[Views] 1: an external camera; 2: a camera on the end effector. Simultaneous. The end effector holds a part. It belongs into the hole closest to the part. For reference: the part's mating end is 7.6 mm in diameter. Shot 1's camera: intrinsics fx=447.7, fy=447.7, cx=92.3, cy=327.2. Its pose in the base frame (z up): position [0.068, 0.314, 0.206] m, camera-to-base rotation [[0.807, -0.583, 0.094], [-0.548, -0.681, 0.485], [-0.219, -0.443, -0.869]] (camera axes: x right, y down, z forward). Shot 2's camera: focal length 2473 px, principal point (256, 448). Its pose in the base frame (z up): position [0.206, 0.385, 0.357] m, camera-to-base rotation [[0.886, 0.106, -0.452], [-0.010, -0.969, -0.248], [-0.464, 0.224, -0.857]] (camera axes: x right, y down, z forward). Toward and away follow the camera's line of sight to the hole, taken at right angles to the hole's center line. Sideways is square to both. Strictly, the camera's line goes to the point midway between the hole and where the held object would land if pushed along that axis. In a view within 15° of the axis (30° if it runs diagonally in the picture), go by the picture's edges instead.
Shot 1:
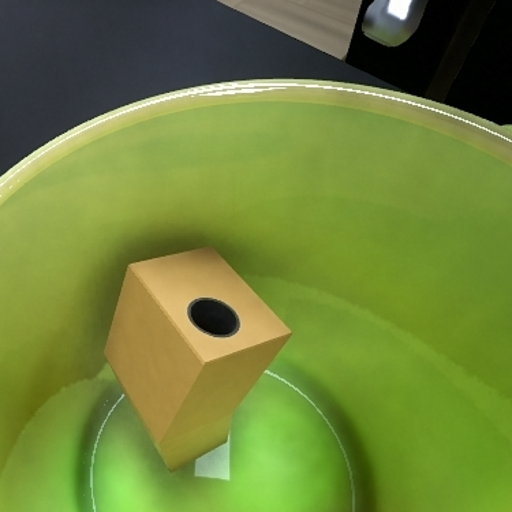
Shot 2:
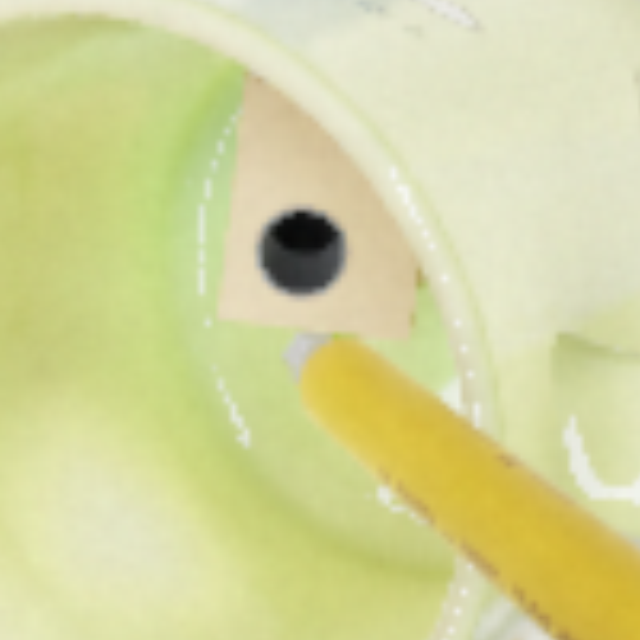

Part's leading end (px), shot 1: (377, 40)
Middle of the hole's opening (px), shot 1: (213, 316)
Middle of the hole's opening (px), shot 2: (301, 252)
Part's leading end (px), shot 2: (307, 354)
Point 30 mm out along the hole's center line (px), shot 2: (296, 309)
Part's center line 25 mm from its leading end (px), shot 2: (391, 423)
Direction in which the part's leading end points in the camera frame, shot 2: [-0.23, -0.24, 0.94]
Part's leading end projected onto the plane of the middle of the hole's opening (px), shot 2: (313, 264)
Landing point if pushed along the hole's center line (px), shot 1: (222, 319)
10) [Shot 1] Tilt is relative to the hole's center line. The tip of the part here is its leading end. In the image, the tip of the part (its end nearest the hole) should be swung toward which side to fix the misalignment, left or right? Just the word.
right
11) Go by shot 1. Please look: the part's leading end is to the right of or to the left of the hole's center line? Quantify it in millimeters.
Right, 1.6 mm
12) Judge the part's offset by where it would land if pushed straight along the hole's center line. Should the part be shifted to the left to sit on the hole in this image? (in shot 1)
Yes
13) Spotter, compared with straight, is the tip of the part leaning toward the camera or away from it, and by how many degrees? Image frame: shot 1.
Toward the camera, 13.8°
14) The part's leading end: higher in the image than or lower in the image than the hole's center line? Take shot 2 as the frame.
Lower
